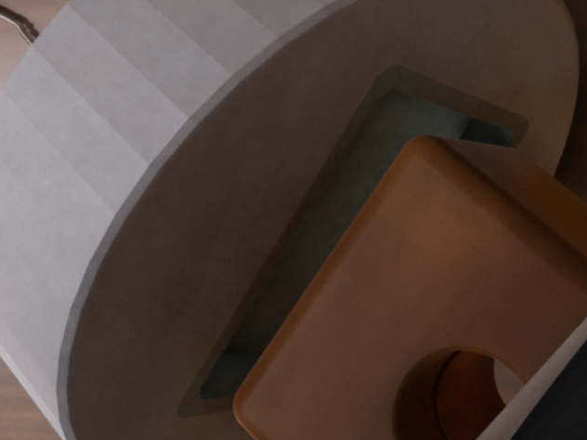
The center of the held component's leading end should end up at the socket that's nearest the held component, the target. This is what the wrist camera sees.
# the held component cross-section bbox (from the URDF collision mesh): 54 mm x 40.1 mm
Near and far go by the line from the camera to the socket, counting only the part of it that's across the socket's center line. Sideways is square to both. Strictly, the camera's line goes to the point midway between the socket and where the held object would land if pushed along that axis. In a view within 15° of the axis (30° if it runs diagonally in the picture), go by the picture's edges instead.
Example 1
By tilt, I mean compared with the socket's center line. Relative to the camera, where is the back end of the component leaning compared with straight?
Away from the camera
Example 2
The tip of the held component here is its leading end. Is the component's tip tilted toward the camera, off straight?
Yes.
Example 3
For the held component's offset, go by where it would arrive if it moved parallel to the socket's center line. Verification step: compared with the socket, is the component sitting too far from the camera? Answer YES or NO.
NO
